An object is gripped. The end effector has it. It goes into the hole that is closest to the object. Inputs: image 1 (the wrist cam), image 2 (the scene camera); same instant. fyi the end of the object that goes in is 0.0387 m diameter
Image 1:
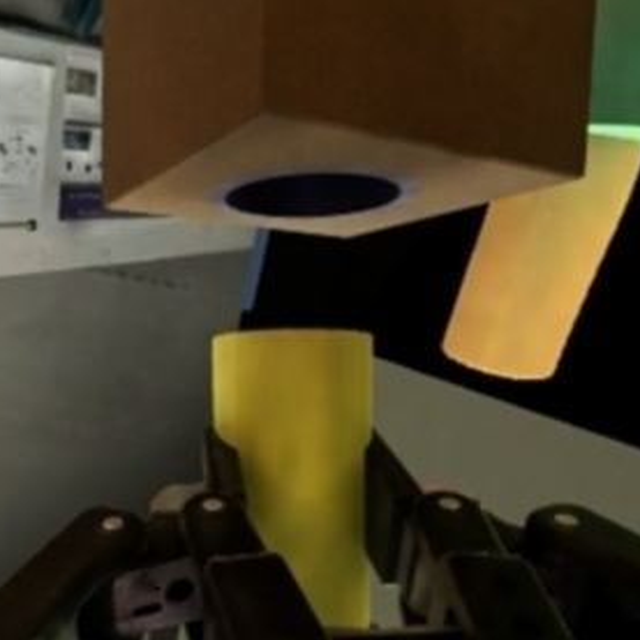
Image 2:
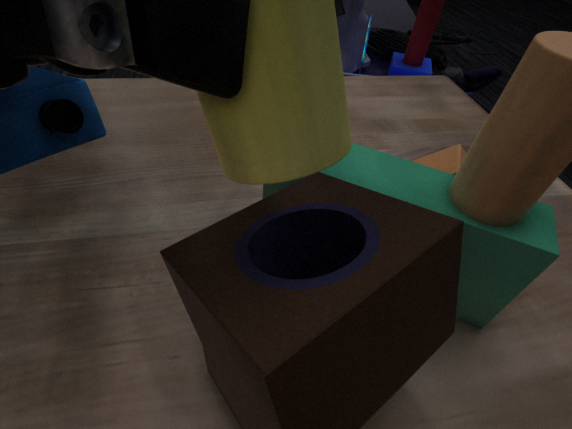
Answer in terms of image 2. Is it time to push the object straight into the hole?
No. Tilt the object's rear end 2° right, pivoting on its leading end. Move the object 1.0 mm right and 3.6 mm to the far side. Then slide it straight in.
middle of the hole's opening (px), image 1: (310, 198)
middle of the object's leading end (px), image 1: (290, 337)
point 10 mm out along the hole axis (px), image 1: (309, 241)
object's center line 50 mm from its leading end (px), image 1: (288, 540)
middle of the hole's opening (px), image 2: (305, 239)
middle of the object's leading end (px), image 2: (285, 156)
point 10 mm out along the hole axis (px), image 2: (300, 214)
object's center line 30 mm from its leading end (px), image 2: (259, 45)
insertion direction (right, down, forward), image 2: [0.18, 0.85, 0.50]
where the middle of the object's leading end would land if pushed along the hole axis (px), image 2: (303, 245)
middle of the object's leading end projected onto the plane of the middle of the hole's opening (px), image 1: (294, 199)
